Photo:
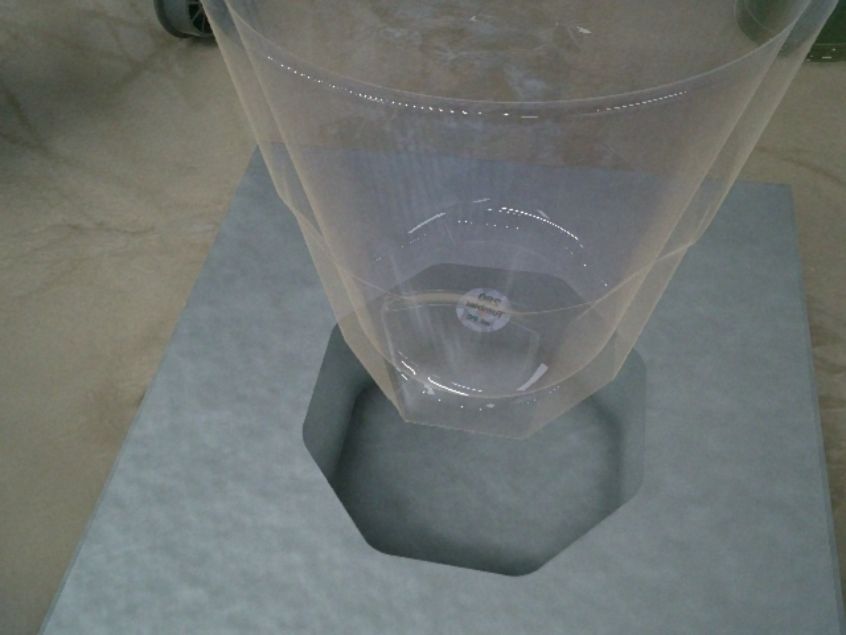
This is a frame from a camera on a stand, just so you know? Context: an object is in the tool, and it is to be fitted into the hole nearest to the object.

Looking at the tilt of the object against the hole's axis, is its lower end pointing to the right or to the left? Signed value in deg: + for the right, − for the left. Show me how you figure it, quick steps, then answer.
Lower end at (483, 317)
50 mm back along its center line: (494, 148)
If it were straight, that would be at (483, 158)
The difference has a component of 10.6 px to the right
At about 5.76 px/mm, that's 10.6 / 5.76 = 1.8 mm
Its tail end leans asin(1.8 / 50) = 2° that way, so its lower end points to the left
=> -2
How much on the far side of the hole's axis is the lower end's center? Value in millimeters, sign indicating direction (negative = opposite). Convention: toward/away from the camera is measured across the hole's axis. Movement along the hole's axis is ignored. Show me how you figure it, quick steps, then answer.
Lower end at (483, 317), hole at (475, 398)
Gap along the axis ≈ 2.6 mm
Pushed straight in, it lands at (483, 323)
Its miss has a component of 74.5 px further from the camera
Scale that way ≈ 3.81 px/mm
Offset = 74.5 / 3.81 = 19.6 mm
=> 19.6
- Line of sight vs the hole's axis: 27 degrees
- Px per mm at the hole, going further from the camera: 4.1
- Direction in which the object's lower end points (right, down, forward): [0.03, 0.59, 0.81]
